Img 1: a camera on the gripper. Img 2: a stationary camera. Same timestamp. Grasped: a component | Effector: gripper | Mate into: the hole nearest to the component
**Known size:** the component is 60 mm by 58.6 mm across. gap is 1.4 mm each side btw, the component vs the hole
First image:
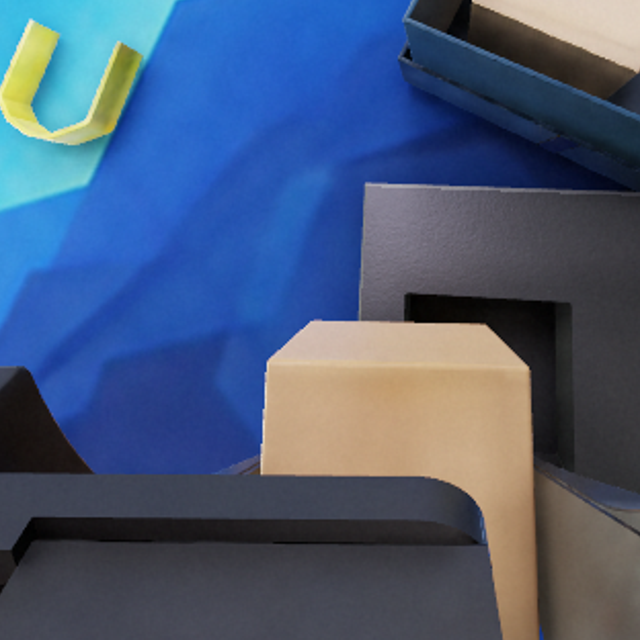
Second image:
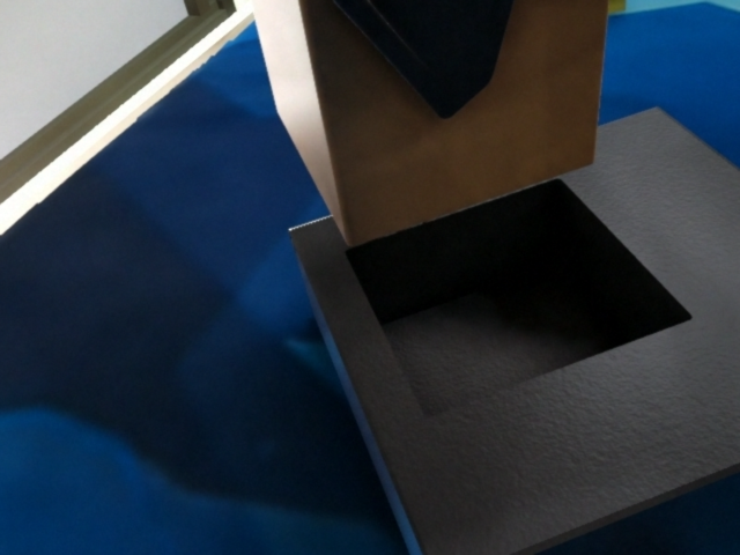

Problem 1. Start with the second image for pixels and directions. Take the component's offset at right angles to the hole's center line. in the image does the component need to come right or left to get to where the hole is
right
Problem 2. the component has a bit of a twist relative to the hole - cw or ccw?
ccw
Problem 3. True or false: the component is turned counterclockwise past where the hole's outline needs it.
True
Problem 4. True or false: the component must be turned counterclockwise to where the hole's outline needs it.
False
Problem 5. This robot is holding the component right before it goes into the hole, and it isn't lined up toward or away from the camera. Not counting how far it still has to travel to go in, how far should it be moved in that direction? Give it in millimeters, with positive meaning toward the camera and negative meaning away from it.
+26.6 mm
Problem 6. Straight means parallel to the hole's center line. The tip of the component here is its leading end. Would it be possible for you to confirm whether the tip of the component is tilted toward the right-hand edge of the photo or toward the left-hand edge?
It is tilted toward the left-hand edge.
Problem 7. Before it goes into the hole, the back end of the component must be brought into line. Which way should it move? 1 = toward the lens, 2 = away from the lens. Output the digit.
2
